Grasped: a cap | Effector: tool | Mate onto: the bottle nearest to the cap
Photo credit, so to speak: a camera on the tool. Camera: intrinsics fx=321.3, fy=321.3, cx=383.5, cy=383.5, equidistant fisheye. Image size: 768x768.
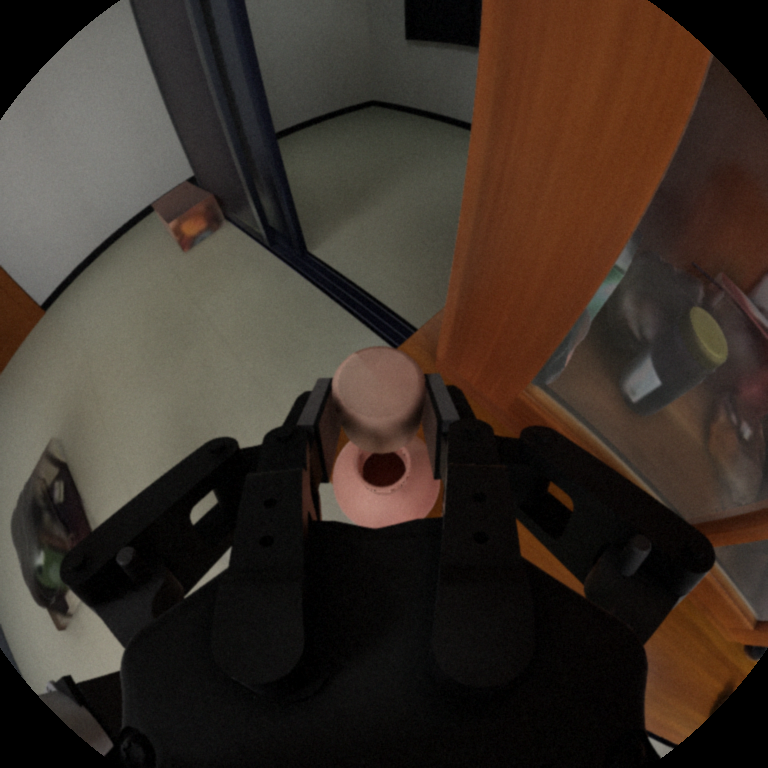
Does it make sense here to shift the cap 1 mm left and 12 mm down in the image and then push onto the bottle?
No. Swing the cap's top 5° down in the image, pivoting on its lower end. Then make that move, and push it straight on.
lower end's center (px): (381, 415)
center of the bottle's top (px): (382, 462)
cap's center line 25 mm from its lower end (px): (378, 384)
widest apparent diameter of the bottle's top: 58 px
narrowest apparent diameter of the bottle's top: 56 px
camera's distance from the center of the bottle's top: 16.6 cm
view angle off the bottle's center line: 12°
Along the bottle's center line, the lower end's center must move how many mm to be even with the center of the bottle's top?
Can't tell exactly when looking along the axis: roughly 26 to 44 mm. A side view would settle it.
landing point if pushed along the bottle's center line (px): (384, 439)
